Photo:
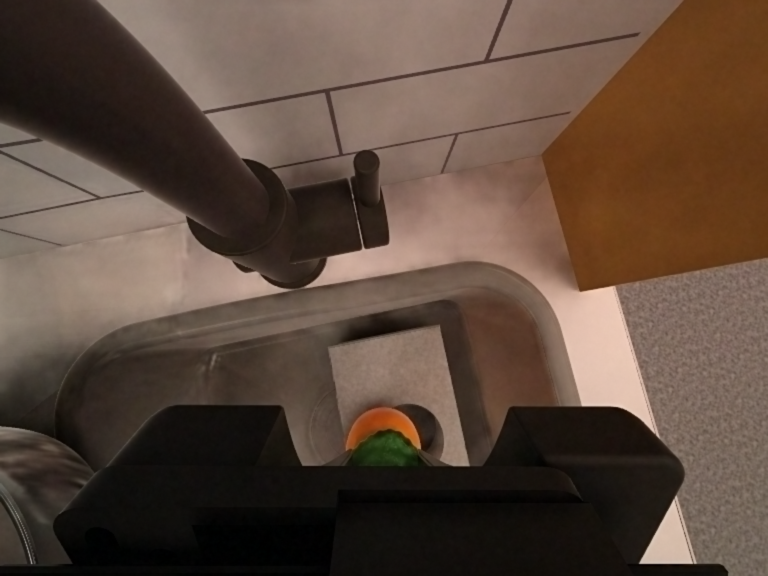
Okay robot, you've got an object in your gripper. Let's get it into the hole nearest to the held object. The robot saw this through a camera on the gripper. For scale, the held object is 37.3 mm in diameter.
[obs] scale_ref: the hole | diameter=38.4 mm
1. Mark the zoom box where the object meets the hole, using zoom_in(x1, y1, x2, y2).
zoom_in(290, 320, 510, 540)
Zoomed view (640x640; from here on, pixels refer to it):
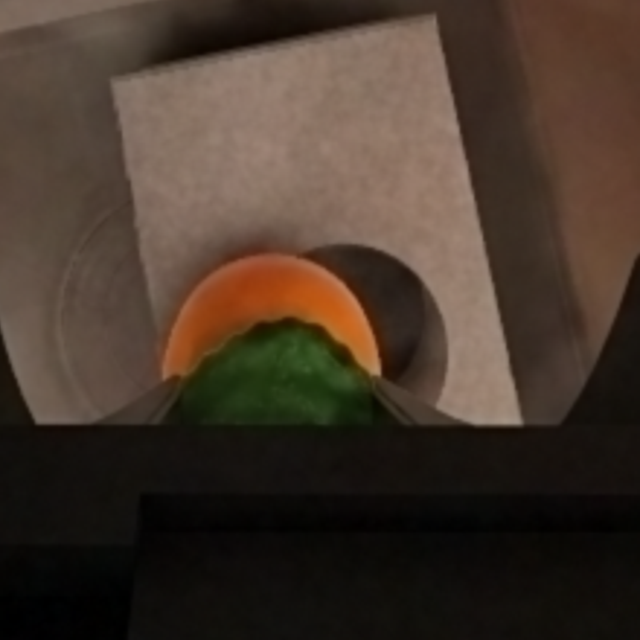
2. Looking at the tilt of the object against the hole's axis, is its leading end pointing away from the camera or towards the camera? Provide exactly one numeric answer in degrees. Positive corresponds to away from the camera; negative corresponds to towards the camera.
+3
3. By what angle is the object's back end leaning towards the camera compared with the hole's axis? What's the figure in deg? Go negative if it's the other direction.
+3
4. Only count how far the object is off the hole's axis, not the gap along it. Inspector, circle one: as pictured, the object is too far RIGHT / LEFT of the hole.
Left
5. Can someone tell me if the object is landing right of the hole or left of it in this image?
It's landing left of it.
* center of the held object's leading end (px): (272, 357)
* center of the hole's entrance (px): (344, 351)
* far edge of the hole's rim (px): (360, 461)
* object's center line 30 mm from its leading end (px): (271, 414)
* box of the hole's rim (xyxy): [241, 244, 447, 461]
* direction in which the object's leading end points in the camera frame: [0.00, 0.18, 0.98]
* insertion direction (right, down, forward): [-0.01, 0.12, 0.99]
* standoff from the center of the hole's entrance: 1.4 mm
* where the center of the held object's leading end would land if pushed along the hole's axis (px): (271, 354)
